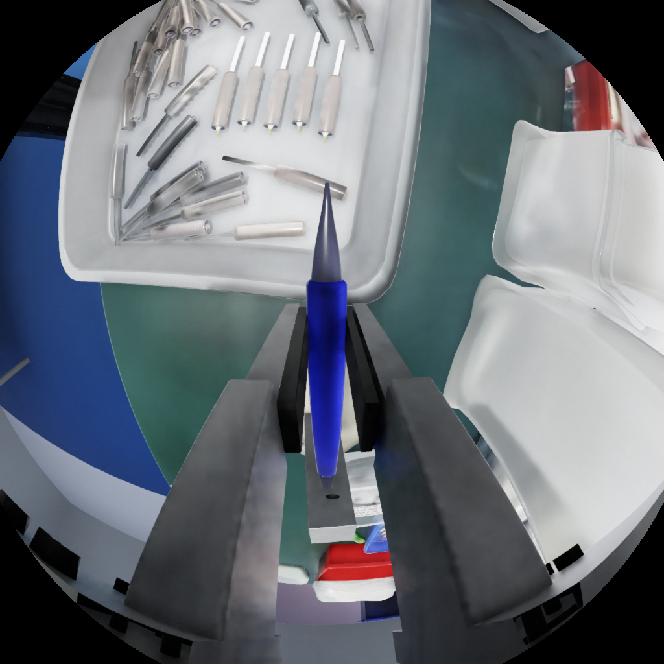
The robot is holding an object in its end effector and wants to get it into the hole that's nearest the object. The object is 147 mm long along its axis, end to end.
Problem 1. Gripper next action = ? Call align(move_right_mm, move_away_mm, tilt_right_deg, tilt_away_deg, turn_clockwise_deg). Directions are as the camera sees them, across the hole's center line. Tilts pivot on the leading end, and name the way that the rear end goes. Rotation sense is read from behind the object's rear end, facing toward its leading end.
align(3.3, -0.5, -1, 7, 0)
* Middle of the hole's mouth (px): (332, 496)
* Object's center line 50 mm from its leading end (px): (326, 442)
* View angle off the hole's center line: 28.9 degrees
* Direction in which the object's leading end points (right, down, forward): [-0.01, 0.85, 0.52]
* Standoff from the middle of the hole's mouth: 10.7 mm
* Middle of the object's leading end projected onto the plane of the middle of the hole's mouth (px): (327, 496)
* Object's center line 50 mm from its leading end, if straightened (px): (325, 431)
